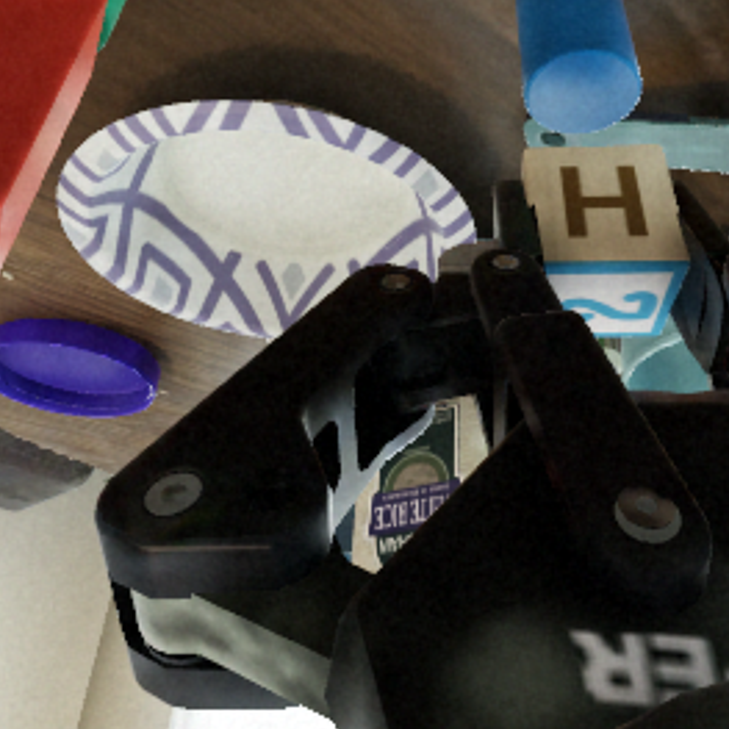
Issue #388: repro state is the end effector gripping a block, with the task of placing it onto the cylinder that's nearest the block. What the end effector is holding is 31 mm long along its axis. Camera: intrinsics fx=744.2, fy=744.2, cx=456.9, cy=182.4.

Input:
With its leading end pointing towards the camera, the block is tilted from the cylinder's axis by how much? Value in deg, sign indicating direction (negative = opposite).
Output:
+0.7
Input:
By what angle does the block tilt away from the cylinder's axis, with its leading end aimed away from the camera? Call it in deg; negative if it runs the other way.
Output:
-0.7
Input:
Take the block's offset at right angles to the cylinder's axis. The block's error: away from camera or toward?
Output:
Away from the camera.
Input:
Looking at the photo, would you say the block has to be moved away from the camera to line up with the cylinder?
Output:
No
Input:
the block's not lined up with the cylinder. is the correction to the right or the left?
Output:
to the right
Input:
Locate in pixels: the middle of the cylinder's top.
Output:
(582, 96)
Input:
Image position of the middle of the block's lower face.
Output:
(584, 186)
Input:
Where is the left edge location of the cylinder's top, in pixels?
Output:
(524, 105)
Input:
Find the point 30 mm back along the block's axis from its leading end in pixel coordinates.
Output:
(601, 300)
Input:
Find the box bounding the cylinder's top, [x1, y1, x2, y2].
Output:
[524, 50, 642, 136]
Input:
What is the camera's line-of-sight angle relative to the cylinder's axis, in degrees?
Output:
44.8 degrees
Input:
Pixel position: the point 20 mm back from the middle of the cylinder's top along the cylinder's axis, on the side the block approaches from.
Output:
(592, 156)
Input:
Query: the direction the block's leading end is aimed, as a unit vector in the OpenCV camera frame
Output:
[-0.01, -0.78, 0.63]
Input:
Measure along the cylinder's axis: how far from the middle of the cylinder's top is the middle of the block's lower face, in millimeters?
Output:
26 mm
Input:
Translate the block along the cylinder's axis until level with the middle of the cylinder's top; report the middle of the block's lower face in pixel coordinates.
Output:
(573, 107)
